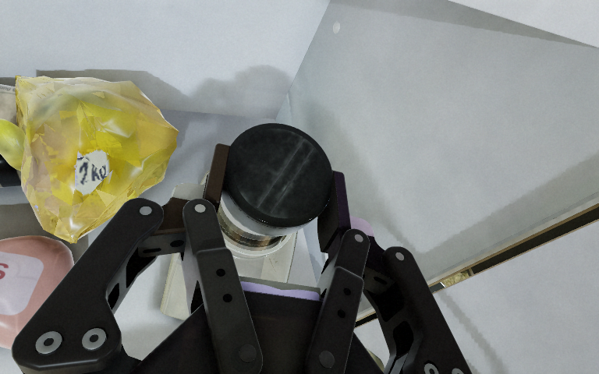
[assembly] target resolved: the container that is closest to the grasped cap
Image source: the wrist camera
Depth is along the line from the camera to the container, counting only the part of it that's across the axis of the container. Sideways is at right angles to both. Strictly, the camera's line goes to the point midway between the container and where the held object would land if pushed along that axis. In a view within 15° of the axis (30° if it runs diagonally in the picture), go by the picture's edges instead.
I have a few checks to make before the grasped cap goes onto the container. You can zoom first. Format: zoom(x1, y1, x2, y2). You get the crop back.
zoom(170, 100, 340, 270)
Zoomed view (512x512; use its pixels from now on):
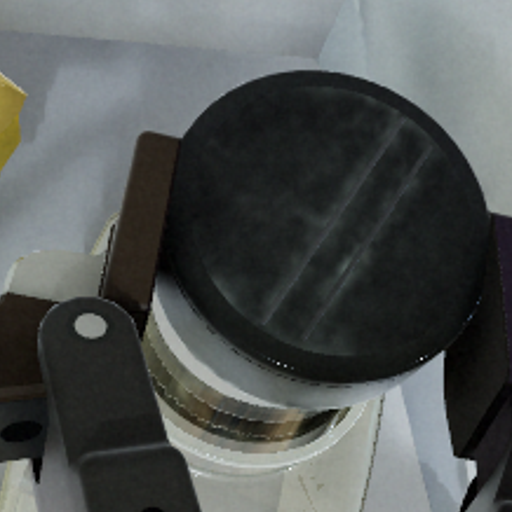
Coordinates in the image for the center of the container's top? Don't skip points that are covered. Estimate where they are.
(270, 299)
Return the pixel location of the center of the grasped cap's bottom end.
(307, 258)
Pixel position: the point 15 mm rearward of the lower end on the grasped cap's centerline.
(329, 226)
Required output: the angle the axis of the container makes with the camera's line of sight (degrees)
35°
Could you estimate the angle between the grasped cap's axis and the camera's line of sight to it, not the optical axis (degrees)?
25°
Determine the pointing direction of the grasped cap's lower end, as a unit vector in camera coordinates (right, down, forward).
[-0.31, 0.35, 0.88]
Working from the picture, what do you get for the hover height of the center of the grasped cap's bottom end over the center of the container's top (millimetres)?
21 mm
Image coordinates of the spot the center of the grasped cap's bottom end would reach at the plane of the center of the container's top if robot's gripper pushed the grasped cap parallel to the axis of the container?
(274, 316)
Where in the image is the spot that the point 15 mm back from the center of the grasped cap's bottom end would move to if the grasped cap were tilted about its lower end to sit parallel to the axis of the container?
(335, 210)
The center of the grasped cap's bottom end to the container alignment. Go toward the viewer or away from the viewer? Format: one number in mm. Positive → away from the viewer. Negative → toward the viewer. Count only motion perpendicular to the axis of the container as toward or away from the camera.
+3
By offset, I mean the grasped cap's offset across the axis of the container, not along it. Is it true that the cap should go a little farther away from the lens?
Yes
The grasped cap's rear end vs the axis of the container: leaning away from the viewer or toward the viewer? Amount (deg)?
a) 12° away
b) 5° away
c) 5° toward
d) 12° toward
d
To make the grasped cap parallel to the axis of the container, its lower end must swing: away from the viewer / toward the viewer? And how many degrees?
Toward, 12°
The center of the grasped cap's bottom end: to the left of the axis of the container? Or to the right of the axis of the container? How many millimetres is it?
Right, 2 mm
